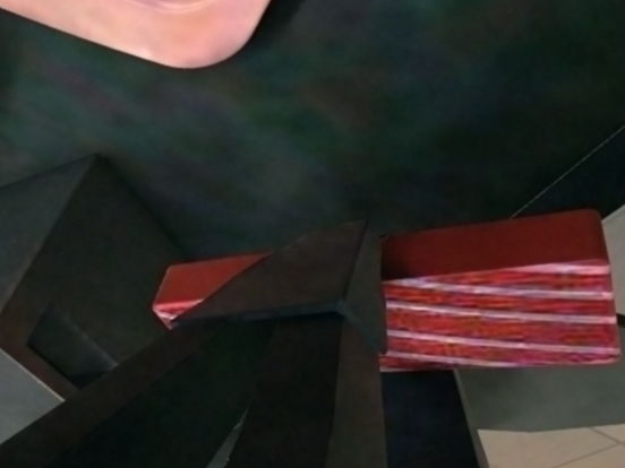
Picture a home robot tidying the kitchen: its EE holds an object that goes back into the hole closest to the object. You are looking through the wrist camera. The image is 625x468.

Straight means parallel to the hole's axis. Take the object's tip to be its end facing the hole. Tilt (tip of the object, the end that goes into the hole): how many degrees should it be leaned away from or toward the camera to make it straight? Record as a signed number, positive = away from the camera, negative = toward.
1.5°
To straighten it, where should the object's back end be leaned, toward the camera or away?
It should be leaned toward the camera.
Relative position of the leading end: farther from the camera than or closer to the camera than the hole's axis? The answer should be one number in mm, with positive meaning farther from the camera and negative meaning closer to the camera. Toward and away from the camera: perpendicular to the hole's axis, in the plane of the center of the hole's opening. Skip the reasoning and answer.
3.9
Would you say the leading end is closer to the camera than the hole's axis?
no
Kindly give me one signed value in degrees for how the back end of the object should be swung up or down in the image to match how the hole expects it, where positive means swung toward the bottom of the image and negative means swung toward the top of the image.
-4.1°
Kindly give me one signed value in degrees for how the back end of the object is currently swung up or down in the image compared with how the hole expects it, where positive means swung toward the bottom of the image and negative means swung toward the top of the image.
+4.1°
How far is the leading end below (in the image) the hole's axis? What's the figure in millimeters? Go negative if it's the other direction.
-3.1
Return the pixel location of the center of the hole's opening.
(78, 357)
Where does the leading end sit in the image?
(189, 323)
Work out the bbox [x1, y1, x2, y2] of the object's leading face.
[148, 264, 224, 379]
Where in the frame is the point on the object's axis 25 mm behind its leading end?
(304, 314)
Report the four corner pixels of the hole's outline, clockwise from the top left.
(49, 300), (123, 368), (105, 411), (25, 344)
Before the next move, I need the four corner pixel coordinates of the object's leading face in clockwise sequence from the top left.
(166, 264), (224, 338), (211, 379), (148, 306)
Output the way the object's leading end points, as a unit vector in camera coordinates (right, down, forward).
[-0.89, 0.14, 0.44]
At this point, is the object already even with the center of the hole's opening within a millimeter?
no
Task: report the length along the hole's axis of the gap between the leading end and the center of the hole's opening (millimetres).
27.0
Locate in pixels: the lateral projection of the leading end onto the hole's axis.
(180, 341)
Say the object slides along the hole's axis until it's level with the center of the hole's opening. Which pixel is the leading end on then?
(89, 341)
